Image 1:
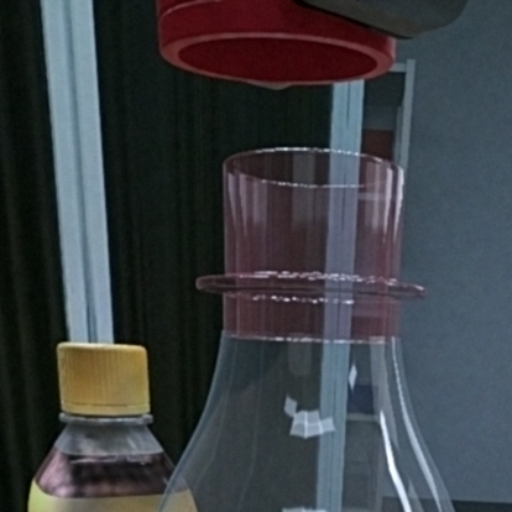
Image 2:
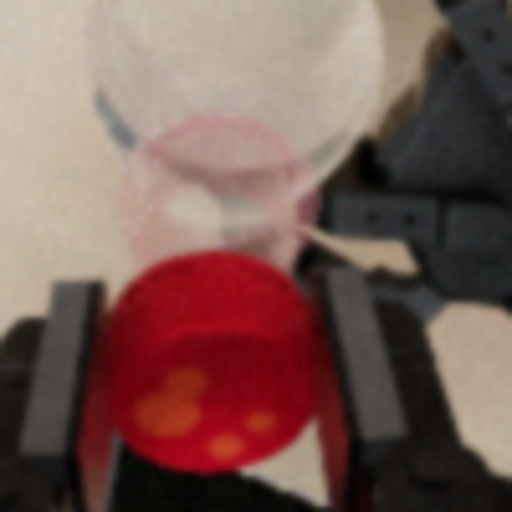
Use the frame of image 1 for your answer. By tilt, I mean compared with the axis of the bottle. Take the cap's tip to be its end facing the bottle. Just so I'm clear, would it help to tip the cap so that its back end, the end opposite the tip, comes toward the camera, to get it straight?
No
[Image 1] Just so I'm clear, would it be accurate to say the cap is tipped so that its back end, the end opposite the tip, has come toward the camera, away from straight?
Yes
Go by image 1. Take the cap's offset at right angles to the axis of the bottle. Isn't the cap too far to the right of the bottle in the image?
No
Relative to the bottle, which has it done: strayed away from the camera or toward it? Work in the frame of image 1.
toward
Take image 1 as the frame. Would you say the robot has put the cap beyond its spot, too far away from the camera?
No
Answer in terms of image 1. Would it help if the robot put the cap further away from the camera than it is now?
Yes
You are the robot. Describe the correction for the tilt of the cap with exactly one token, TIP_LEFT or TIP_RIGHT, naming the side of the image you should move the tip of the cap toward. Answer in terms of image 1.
TIP_LEFT
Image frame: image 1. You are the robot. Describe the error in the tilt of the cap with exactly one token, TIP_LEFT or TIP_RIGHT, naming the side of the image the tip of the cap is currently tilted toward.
TIP_RIGHT
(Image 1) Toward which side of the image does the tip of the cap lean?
Right
